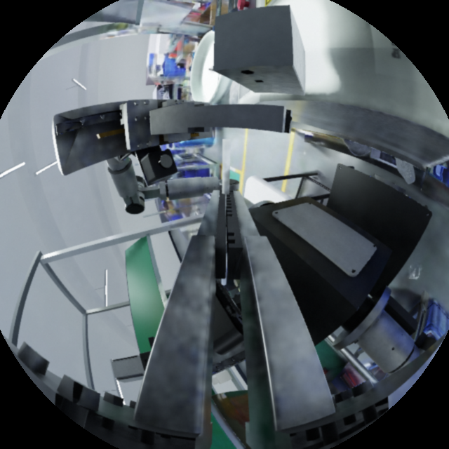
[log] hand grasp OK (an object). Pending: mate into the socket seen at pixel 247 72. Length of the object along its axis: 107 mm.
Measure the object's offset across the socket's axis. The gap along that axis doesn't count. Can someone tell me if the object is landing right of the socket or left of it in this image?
It's landing left of it.

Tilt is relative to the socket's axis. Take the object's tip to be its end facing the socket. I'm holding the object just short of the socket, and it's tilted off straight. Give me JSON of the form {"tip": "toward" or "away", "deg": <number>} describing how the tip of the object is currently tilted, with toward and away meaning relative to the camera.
{"tip": "toward", "deg": 2}
